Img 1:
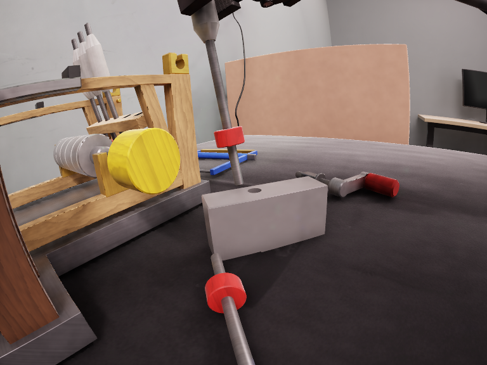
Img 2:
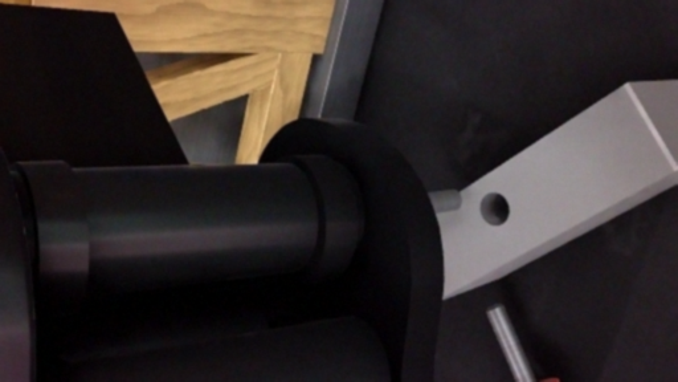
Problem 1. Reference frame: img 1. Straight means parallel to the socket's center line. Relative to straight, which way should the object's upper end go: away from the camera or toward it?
Its upper end should go toward the camera.
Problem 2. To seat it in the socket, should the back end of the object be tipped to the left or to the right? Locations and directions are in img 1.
right
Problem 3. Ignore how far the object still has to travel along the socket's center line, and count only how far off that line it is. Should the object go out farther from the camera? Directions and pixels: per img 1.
No
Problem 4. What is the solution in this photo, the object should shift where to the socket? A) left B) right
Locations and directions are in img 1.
B
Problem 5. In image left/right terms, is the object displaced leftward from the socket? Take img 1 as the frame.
Yes
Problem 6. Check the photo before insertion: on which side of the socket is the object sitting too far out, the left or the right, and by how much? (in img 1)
The left, 7.3 mm
